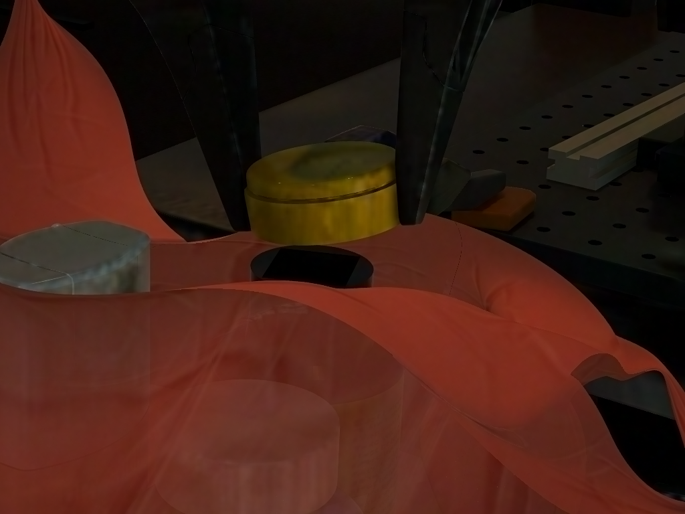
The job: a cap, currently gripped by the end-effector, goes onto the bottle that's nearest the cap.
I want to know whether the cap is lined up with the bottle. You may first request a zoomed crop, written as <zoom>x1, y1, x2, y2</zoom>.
<zoom>200, 90, 470, 360</zoom>
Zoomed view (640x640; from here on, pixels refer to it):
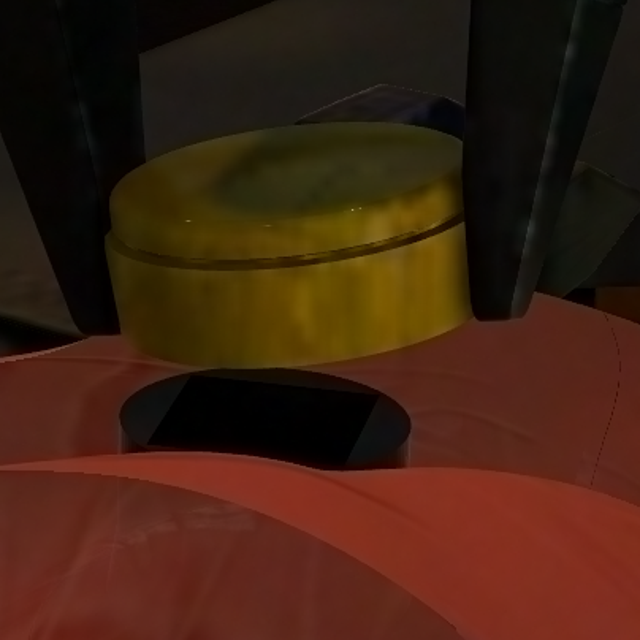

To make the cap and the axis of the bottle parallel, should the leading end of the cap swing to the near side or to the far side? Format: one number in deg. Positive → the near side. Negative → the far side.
-3

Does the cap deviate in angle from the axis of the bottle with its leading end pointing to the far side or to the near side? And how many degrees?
Near side, 3 degrees
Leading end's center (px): (307, 306)
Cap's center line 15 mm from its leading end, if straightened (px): (313, 170)
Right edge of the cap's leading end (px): (495, 286)
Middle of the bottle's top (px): (265, 418)
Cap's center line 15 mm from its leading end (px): (291, 169)

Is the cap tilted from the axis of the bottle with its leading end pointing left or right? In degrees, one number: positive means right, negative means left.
9

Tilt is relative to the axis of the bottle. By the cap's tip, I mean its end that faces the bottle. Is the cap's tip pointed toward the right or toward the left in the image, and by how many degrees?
Toward the right, 9°
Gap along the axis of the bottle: 13 mm
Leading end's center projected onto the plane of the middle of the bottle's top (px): (301, 423)
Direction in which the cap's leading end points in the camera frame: [0.11, 0.94, 0.32]
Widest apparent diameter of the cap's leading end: 377 px
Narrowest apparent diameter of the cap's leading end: 111 px
